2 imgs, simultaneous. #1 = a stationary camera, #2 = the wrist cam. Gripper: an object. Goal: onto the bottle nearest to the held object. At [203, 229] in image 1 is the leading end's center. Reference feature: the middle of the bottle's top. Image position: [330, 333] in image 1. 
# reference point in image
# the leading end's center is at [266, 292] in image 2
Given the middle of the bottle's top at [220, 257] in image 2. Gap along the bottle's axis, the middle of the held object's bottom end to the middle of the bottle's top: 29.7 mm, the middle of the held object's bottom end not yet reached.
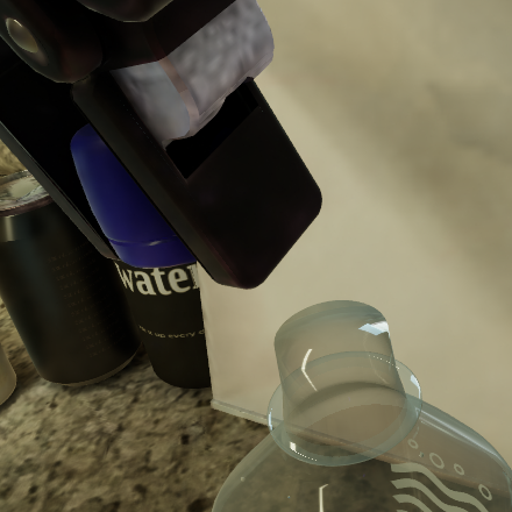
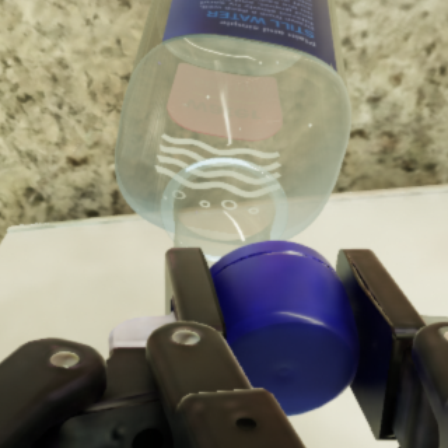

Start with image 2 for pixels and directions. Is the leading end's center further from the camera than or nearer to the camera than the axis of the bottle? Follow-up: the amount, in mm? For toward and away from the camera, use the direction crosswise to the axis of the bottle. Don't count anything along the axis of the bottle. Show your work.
Image 2: leading end at [266, 292], bottle at [220, 257]
Image 1: leading end at [203, 229], bottle at [330, 333]
Let g be the gap along the axis, d the offset away from image 2's camera, and s the offset to the right in image 2
s ≈ 10.5 mm
In image 2 it looks 6.5 mm out along the axis: 0.63 g + 0.78 d - 0.03 s = 6.5
In image 1 it looks -18.1 mm across the axis (right is positive): 0.7 d - 0.72 s = -18.1
Solving: g = 29.5 mm, d = -15.1 mm
So: nearer, 15.1 mm
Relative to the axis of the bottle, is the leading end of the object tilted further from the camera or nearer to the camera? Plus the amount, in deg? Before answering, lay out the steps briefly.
Leading end at [266, 292]
20 mm back along its center line: [282, 365]
If it were straight, that would be at [266, 363]
The difference has a component of 1.5 px further from the camera
At about 3.8 px/mm, that's 1.5 / 3.8 = 0.4 mm
Its rear end leans asin(0.4 / 20) = 1° that way, so its leading end points nearer to the camera
So: nearer, 1°
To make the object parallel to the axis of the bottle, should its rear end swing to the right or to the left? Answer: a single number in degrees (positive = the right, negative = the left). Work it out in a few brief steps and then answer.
Leading end at [266, 292]
20 mm back along its center line: [282, 365]
If it were straight, that would be at [266, 363]
The difference has a component of 16.0 px to the right
At about 5.49 px/mm, that's 16.0 / 5.49 = 2.9 mm
Its rear end leans asin(2.9 / 20) = 8° that way, so its leading end points to the left
So: -8
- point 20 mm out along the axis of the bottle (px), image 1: [314, 247]
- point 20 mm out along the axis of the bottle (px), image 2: [216, 312]
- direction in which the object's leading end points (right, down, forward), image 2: [-0.02, -0.64, 0.77]
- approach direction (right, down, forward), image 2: [0.13, -0.63, 0.77]
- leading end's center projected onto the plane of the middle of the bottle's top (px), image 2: [267, 207]
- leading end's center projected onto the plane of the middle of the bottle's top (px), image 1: [240, 363]
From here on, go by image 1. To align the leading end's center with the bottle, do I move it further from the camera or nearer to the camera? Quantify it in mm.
further, 2.1 mm
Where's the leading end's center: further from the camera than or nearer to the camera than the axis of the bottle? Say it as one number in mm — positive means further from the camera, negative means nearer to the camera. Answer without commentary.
-2.1
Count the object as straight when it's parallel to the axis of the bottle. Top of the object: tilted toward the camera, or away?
Away
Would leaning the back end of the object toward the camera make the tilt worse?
No
